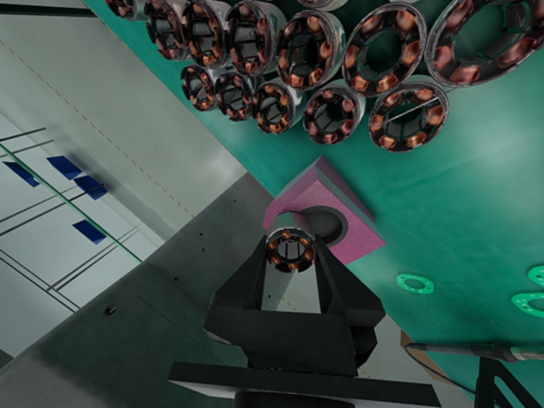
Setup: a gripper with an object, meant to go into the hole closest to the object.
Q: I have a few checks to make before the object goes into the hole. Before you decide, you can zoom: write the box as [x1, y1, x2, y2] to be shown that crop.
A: [190, 150, 360, 320]
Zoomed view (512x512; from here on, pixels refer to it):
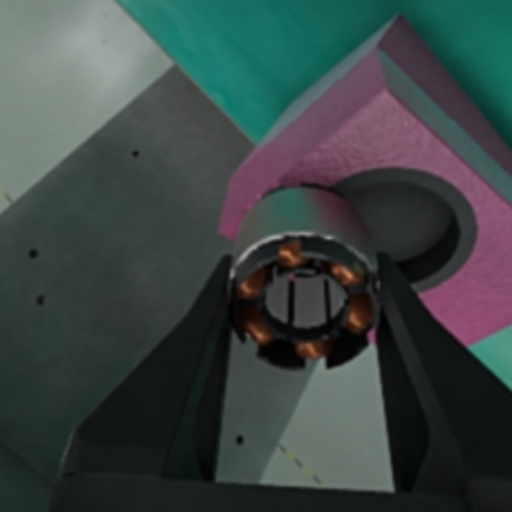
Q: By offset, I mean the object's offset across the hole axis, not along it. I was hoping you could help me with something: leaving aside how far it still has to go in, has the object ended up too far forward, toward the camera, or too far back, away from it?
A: forward
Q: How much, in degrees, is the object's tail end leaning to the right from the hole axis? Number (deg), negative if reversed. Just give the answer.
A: 2
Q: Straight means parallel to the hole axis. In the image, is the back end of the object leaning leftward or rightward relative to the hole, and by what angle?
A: Rightward, 2°
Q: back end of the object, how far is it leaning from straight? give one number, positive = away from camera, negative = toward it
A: -9°
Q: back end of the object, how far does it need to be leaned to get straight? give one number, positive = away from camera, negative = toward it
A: +9°
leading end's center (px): (303, 235)
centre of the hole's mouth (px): (387, 238)
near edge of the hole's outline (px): (386, 181)
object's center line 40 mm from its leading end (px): (303, 312)
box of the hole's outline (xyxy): [317, 181, 460, 287]
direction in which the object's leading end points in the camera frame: [0.10, -0.40, 0.91]
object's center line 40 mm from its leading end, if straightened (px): (300, 329)
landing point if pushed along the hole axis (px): (303, 223)
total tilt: 9°
